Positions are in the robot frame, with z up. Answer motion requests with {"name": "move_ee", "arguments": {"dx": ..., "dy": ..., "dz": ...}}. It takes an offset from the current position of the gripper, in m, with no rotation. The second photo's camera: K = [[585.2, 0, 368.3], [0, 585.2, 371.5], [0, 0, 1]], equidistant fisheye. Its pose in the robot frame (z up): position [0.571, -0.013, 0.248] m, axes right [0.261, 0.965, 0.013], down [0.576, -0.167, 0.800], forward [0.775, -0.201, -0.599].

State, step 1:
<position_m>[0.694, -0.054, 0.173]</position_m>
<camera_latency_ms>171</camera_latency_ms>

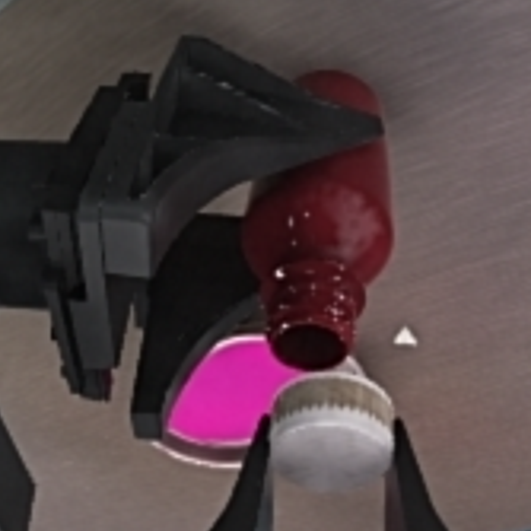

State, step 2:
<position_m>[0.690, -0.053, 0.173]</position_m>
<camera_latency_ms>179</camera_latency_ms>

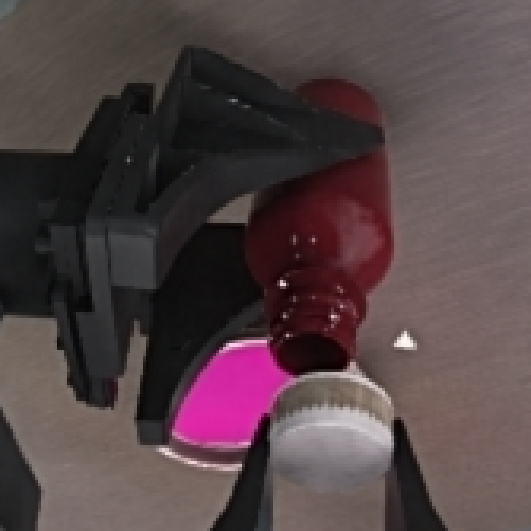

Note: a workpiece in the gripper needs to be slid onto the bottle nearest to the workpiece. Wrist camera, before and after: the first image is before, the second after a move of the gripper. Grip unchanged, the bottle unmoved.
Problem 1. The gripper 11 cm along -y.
{"name": "move_ee", "arguments": {"dx": 0.000, "dy": -0.110, "dz": 0.000}}
